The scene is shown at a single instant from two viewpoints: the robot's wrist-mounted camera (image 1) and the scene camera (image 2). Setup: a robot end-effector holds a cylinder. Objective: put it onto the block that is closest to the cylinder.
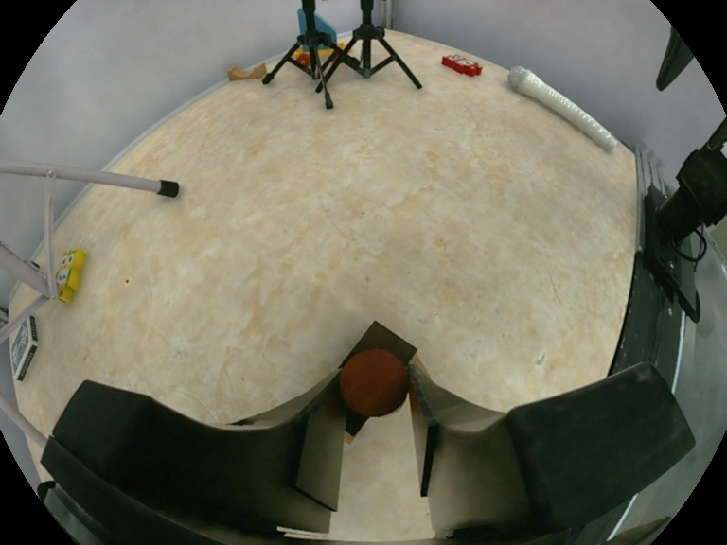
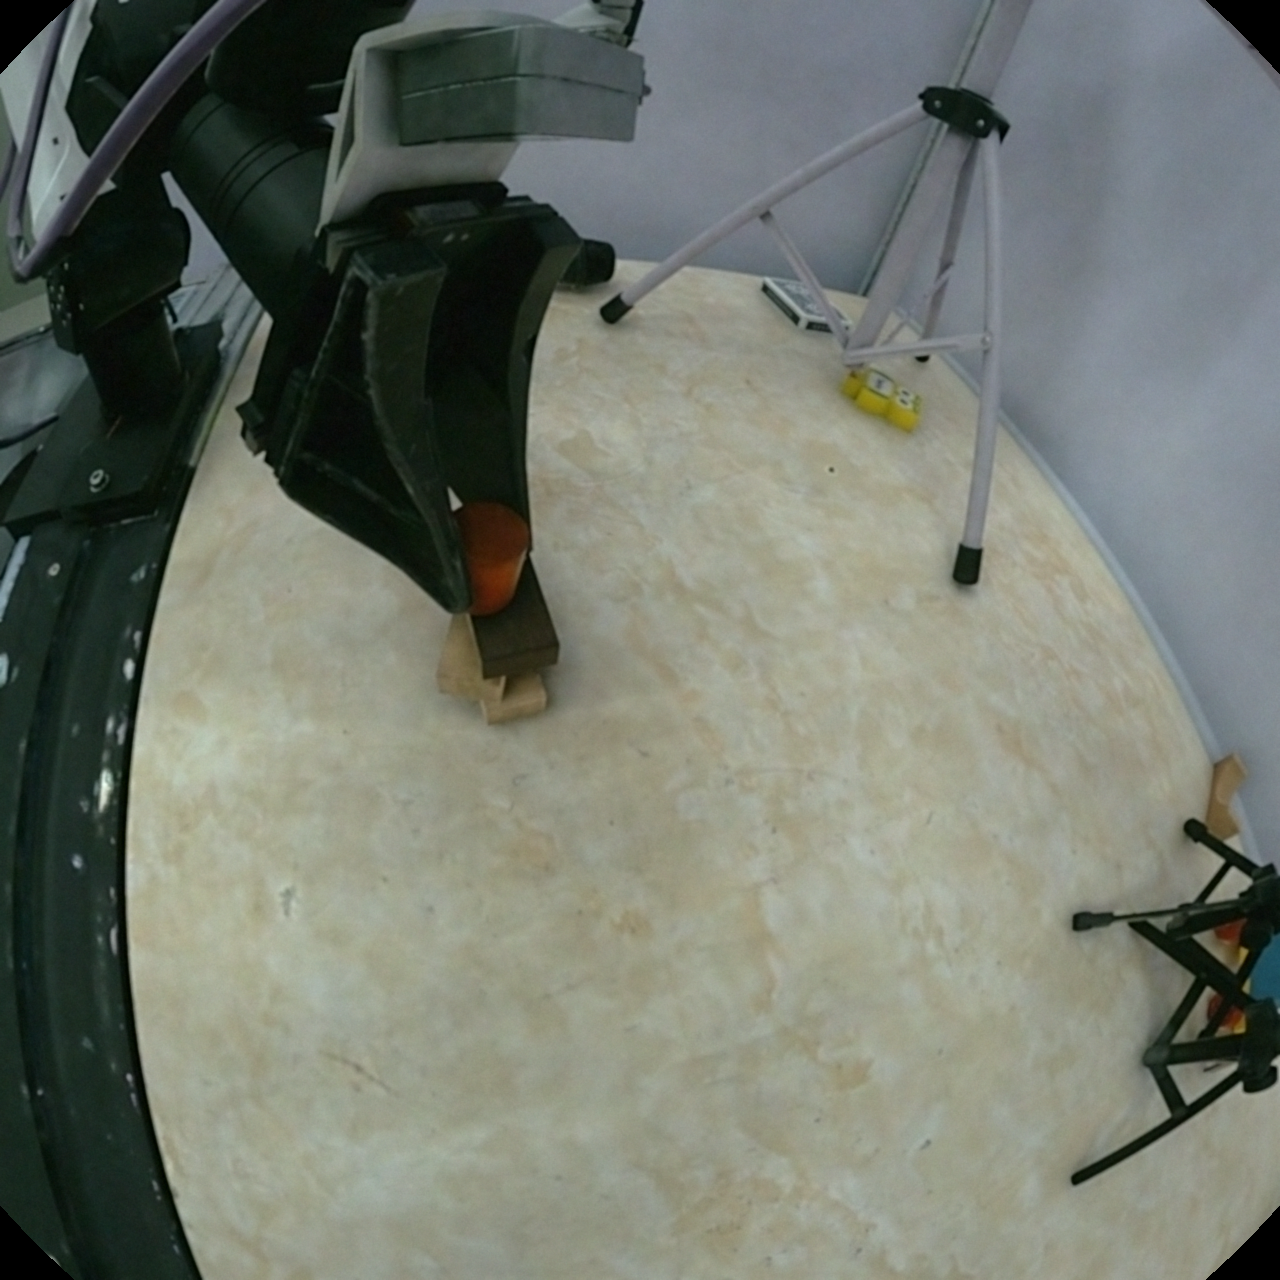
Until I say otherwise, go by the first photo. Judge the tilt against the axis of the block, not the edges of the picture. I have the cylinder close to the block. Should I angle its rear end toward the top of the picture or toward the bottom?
Bottom
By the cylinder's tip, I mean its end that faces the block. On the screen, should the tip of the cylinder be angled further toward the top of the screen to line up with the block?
Yes
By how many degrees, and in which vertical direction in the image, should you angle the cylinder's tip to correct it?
5.8° up
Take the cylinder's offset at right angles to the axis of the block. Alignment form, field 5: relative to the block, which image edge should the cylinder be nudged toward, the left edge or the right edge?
Left edge
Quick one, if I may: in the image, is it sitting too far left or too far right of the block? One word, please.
right
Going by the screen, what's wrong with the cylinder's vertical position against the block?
It's low
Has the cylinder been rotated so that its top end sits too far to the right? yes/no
no
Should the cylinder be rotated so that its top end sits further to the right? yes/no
yes
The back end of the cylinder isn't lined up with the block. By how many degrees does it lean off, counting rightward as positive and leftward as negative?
-7.2°
